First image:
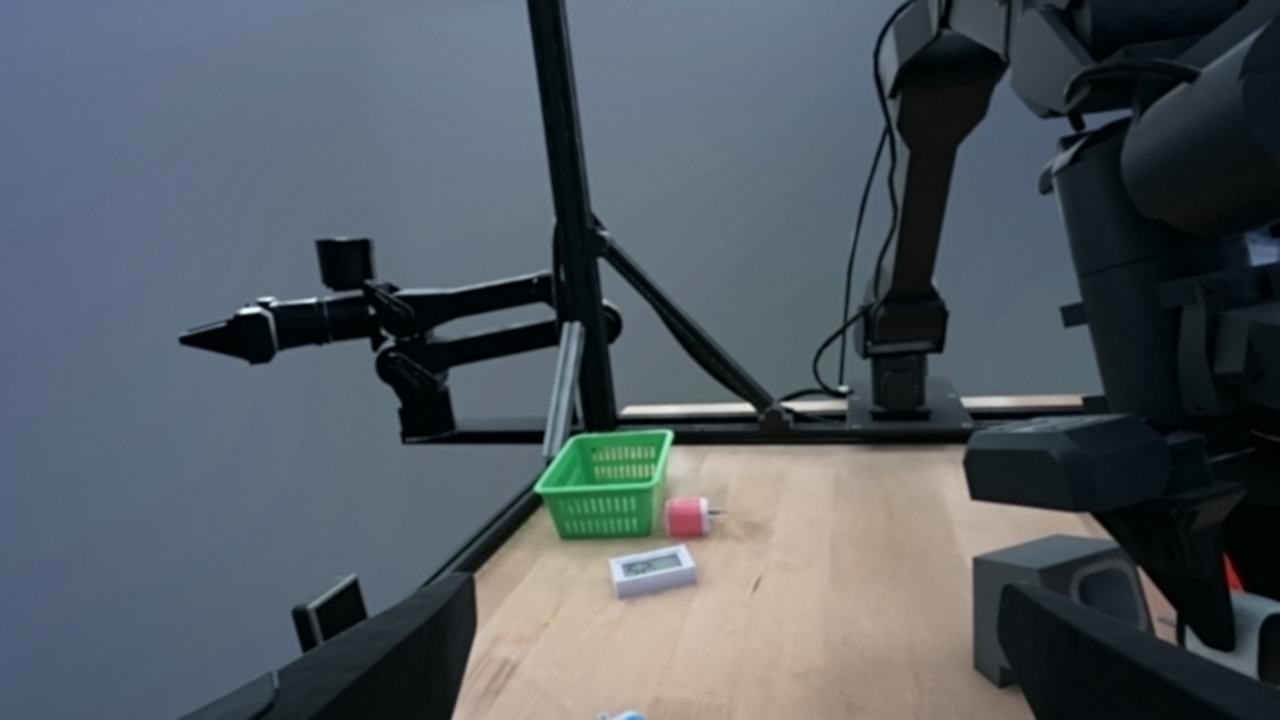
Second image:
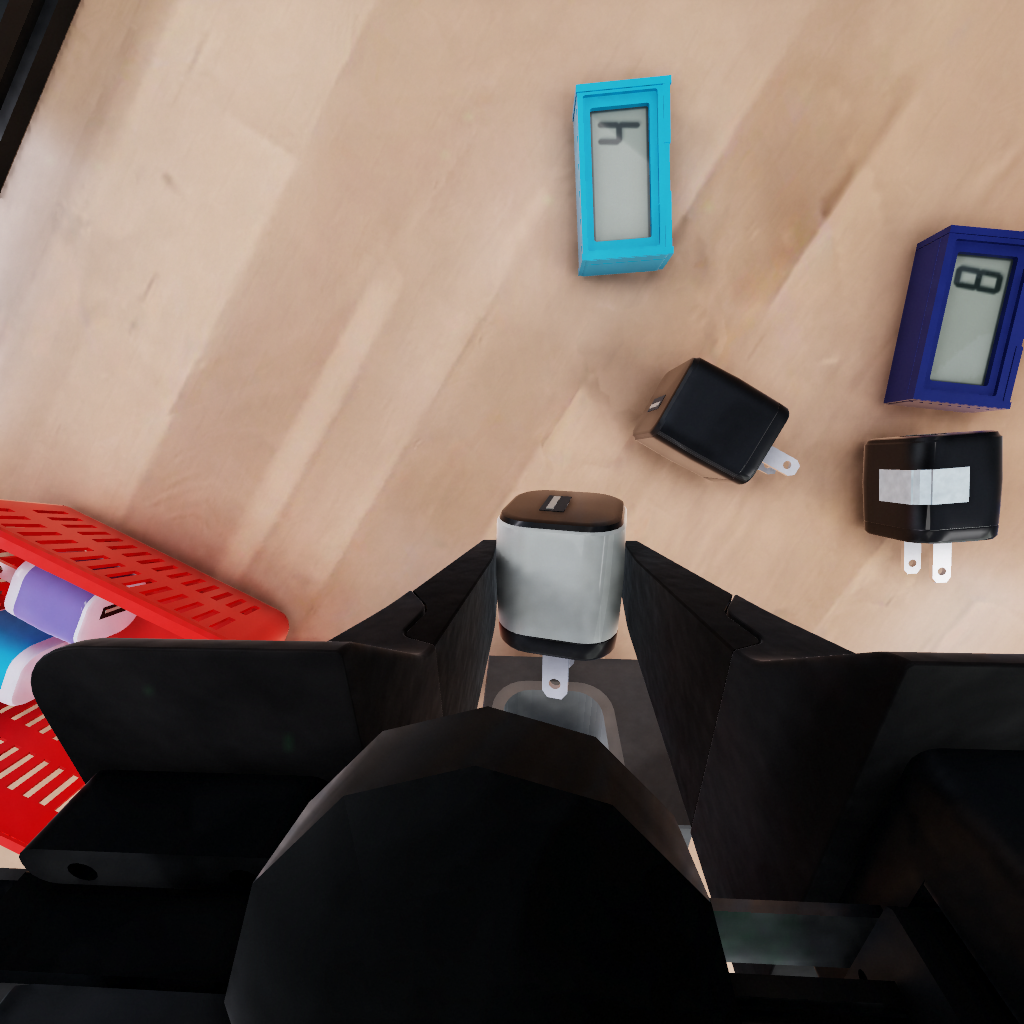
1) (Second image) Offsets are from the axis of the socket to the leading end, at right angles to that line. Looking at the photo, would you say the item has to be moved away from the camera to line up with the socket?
Yes
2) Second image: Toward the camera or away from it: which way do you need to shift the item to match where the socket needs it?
Away
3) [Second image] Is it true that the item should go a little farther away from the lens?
Yes
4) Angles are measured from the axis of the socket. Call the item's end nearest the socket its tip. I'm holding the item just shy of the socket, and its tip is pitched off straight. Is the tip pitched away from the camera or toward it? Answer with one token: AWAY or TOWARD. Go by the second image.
TOWARD
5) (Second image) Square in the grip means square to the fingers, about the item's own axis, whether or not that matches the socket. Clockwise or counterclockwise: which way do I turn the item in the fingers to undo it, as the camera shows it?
counterclockwise
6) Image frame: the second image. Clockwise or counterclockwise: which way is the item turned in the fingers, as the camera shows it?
clockwise
